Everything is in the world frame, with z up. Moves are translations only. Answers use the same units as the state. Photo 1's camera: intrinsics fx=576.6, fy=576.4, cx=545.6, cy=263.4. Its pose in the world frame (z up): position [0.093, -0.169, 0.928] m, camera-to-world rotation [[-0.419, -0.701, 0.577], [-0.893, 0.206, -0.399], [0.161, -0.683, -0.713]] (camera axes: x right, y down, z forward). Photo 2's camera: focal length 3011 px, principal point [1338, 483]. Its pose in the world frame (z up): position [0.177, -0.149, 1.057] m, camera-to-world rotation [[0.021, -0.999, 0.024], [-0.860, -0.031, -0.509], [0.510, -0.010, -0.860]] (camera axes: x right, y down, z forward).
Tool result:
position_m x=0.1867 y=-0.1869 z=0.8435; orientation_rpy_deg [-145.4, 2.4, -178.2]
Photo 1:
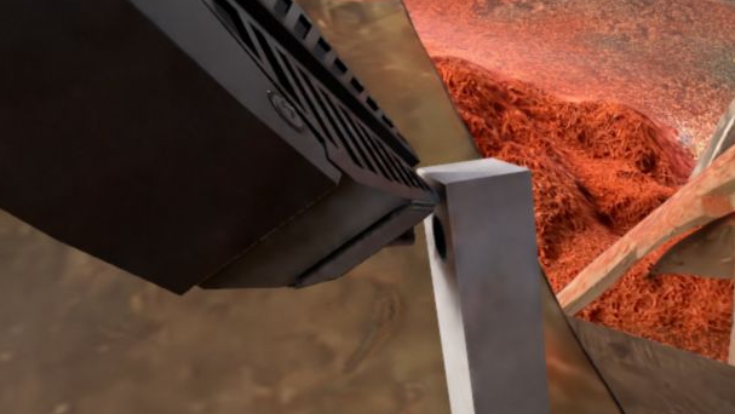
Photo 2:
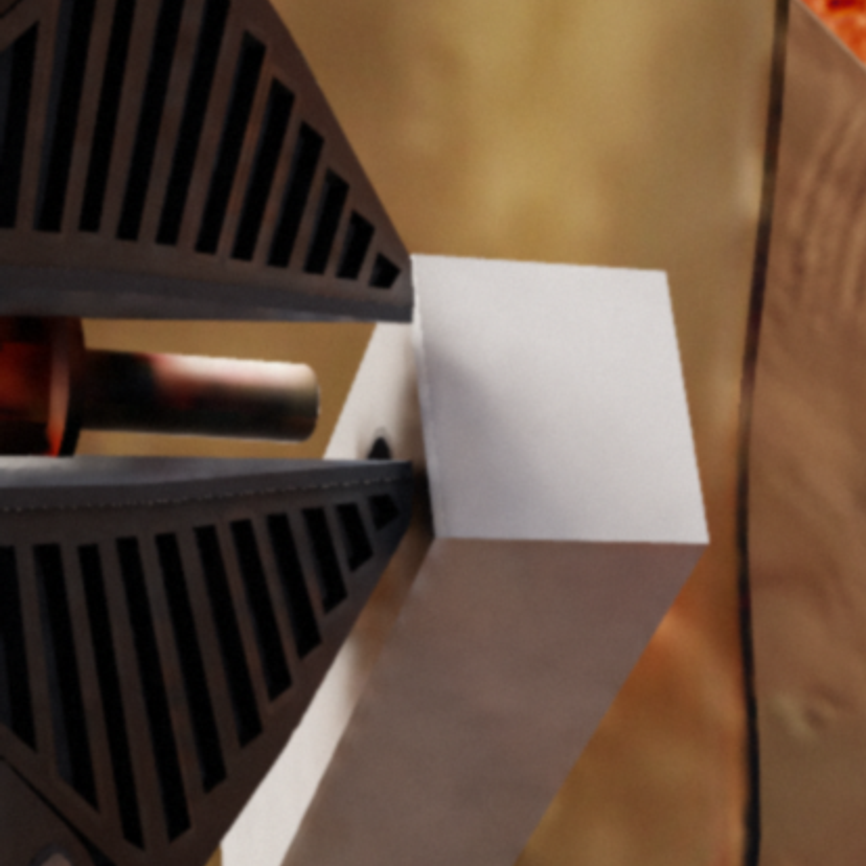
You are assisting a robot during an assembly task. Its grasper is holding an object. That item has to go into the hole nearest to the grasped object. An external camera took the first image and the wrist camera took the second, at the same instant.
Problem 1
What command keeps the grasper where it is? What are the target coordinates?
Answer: x=0.1867 y=-0.1869 z=0.8435
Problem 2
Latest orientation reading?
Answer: [-145.4, 2.4, -178.2]
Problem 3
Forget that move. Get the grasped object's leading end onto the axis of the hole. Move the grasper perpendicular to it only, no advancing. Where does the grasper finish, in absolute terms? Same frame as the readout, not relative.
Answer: x=0.1797 y=-0.1869 z=0.8479
